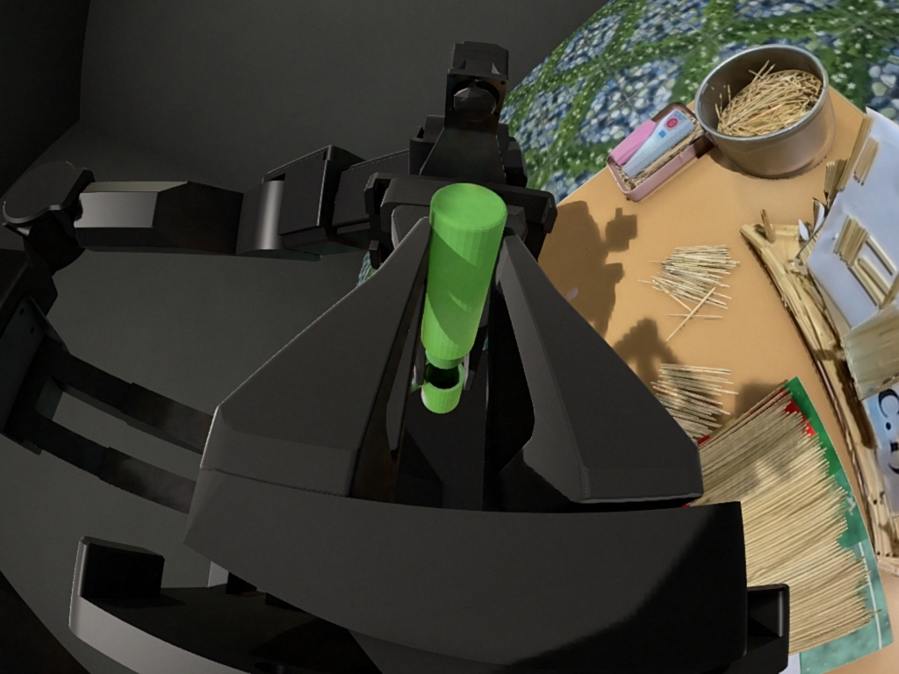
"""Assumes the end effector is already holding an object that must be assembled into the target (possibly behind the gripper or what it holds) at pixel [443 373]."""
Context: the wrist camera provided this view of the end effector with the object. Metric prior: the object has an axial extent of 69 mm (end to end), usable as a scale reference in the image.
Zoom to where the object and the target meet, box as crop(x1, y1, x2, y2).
crop(330, 260, 550, 480)
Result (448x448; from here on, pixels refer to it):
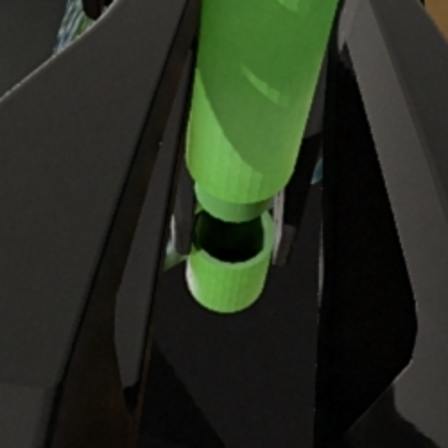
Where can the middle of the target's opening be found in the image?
(232, 230)
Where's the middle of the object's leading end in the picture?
(234, 187)
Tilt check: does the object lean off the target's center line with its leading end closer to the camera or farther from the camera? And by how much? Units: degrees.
0°
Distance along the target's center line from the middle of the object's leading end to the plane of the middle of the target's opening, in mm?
29.3 mm
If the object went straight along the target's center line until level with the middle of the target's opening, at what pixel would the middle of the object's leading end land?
(224, 258)
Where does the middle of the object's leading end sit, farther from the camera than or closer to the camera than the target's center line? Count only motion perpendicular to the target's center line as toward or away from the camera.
closer
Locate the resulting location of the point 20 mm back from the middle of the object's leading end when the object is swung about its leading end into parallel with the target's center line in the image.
(244, 123)
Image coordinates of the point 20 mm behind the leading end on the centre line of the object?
(245, 123)
